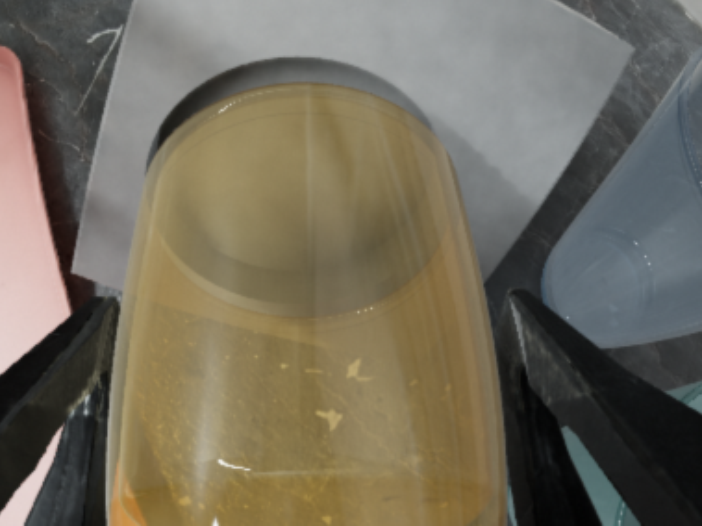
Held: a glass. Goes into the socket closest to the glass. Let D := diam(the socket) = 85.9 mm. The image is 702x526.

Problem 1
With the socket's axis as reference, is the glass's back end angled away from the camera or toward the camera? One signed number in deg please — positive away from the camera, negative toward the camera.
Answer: +3
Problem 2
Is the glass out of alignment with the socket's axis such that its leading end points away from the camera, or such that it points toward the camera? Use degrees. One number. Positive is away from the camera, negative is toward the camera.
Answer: -3
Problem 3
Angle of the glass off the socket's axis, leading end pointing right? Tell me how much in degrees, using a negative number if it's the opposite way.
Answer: 0
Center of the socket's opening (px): (296, 200)
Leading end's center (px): (301, 223)
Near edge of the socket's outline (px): (293, 56)
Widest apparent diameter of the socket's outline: 302 px
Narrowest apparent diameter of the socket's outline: 246 px
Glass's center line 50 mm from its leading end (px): (305, 386)
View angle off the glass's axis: 42°
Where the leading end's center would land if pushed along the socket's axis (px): (301, 201)
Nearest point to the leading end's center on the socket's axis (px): (296, 222)
